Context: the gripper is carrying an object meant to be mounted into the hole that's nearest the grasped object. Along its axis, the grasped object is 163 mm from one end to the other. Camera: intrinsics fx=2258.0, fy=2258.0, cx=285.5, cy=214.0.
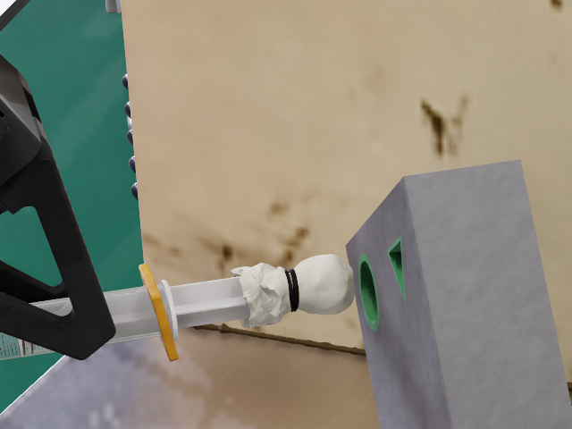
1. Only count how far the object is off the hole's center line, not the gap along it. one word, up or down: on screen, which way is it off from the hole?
up
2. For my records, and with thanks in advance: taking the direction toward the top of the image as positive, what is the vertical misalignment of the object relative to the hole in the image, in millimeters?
+4.2 mm
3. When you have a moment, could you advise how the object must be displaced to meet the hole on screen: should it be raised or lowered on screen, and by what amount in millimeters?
Lowered, 4.2 mm
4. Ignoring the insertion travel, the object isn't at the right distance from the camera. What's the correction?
Bring it closer to the camera.
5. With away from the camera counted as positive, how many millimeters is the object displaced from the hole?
3.7 mm
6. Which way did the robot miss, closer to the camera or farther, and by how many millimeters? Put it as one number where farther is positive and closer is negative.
+3.7 mm
